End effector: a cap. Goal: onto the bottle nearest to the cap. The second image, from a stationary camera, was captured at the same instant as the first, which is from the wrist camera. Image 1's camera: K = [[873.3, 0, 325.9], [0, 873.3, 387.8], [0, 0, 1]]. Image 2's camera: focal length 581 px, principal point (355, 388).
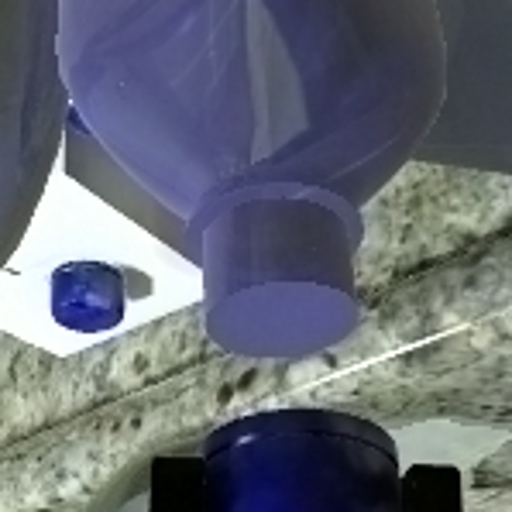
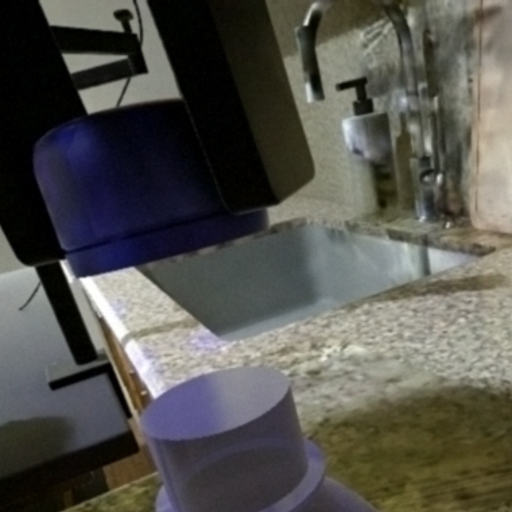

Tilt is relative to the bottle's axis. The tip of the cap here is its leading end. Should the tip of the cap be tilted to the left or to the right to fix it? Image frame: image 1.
The tip should be tilted to the left.
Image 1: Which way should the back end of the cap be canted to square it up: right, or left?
It should be canted right.
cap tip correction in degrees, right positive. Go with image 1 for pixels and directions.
-4
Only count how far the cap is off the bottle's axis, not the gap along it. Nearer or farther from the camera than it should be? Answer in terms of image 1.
nearer
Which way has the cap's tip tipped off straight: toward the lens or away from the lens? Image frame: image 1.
Away from the lens, by 7°.
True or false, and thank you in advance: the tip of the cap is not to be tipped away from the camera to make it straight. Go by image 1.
True
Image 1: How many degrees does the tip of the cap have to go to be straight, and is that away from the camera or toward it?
7°, toward the camera
